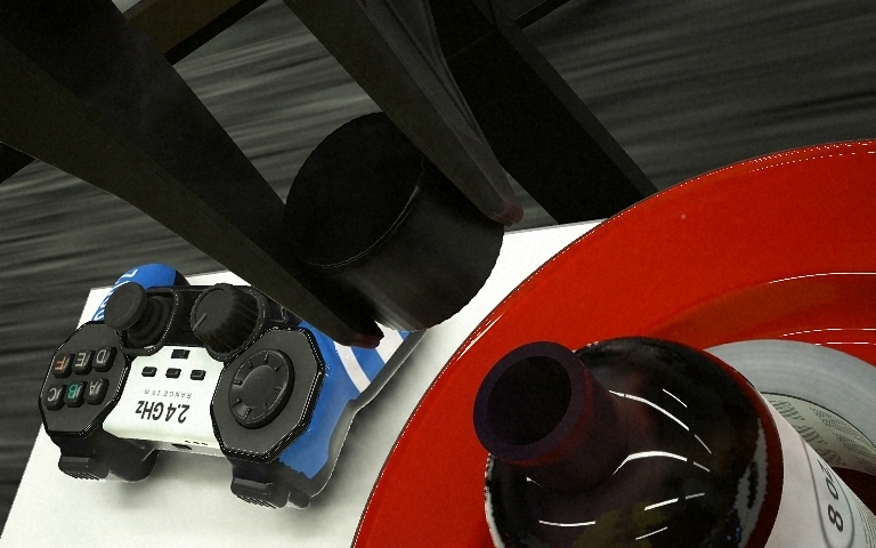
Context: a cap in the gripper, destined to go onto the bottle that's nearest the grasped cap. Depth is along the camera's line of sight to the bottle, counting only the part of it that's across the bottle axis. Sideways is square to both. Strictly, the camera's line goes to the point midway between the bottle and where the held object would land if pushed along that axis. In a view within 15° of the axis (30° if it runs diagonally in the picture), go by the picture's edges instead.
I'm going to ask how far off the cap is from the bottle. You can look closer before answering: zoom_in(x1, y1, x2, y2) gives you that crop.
zoom_in(210, 78, 680, 548)
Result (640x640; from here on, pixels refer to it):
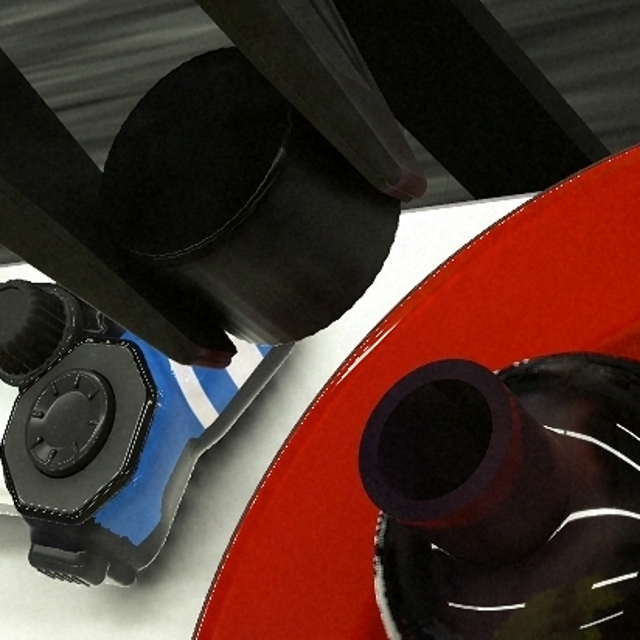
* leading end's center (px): (301, 237)
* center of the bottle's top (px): (433, 438)
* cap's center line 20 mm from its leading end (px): (191, 155)

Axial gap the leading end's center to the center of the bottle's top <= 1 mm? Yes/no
no
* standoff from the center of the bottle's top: 35.7 mm
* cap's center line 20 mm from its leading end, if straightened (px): (196, 145)
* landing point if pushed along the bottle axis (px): (457, 373)

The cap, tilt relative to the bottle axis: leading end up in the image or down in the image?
up
